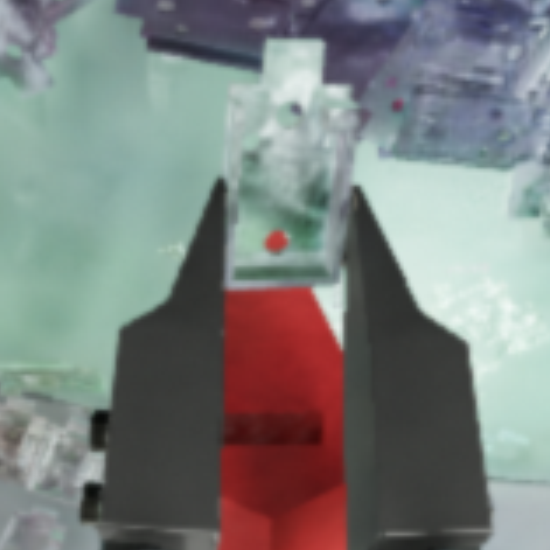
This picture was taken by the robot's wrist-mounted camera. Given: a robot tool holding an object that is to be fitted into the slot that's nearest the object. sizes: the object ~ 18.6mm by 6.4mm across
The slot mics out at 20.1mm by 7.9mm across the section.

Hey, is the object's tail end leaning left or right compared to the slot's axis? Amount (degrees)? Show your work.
Leading end at (277, 278)
30 mm back along its center line: (294, 95)
If it were straight, that would be at (282, 112)
The difference has a component of 12.3 px right
At about 7.02 px/mm, that's 12.3 / 7.02 = 1.8 mm
Its tail end leans asin(1.8 / 30) = 3° that way, so its leading end points left
Final answer: right, 3°
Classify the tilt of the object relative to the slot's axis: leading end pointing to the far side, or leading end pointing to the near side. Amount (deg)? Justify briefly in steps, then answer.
Leading end at (277, 278)
30 mm back along its center line: (294, 95)
If it were straight, that would be at (282, 112)
The difference has a component of 21.3 px to the far side
At about 3.33 px/mm, that's 21.3 / 3.33 = 6.4 mm
Its tail end leans asin(6.4 / 30) = 12° that way, so its leading end points to the near side
Final answer: near side, 12°
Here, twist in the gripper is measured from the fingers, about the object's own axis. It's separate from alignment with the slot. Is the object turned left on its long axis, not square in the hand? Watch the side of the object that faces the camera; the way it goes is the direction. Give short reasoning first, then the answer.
Across its leading end, its midline runs from (218, 280) to (334, 276)
Square in the fingers, that would run from (217, 275) to (336, 281)
So it's rolled about 10° right
Final answer: no
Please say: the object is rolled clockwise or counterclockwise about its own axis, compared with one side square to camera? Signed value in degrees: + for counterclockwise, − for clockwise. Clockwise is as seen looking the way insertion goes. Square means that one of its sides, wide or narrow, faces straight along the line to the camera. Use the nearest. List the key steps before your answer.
Across its leading end, its midline runs from (218, 280) to (334, 276)
Square to the camera, that would run from (218, 272) to (336, 283)
So it's rolled about 15° counterclockwise
Final answer: +15
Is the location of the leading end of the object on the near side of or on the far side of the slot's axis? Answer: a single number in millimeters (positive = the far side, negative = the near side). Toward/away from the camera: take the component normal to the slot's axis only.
+3.1
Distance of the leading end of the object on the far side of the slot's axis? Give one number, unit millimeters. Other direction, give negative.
+3.1
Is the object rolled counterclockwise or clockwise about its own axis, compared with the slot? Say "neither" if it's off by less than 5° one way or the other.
counterclockwise
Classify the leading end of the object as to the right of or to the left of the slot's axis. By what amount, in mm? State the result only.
right, 0.9 mm
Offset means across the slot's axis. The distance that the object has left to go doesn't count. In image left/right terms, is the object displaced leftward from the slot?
No
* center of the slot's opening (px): (267, 428)
